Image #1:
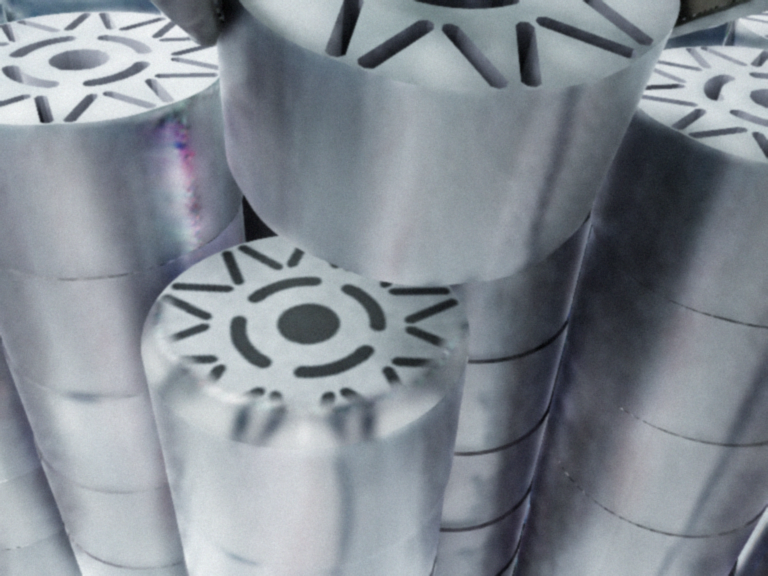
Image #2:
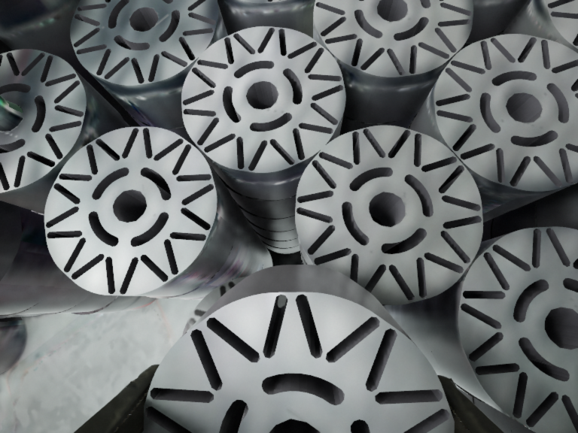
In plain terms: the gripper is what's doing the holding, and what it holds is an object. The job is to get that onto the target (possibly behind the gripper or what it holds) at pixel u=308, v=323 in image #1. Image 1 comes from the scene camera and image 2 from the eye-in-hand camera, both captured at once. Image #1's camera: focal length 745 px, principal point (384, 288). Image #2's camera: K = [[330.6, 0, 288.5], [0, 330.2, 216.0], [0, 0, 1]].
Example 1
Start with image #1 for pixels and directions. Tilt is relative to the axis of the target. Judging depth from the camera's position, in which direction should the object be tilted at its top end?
Away from the camera's position
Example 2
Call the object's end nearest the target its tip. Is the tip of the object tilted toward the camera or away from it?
away
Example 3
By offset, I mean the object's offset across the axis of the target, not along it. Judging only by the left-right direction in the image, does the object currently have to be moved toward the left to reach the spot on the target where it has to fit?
Yes
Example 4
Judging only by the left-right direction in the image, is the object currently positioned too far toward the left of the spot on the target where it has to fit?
No
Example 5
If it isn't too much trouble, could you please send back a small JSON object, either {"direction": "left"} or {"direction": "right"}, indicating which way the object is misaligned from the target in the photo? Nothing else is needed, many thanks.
{"direction": "right"}
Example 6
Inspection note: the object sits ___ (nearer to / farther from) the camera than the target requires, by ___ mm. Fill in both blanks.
Farther from, 6 mm
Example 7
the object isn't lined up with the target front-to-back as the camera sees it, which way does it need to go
forward, toward the camera
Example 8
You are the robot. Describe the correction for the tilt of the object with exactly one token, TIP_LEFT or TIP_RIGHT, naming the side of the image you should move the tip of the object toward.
TIP_RIGHT
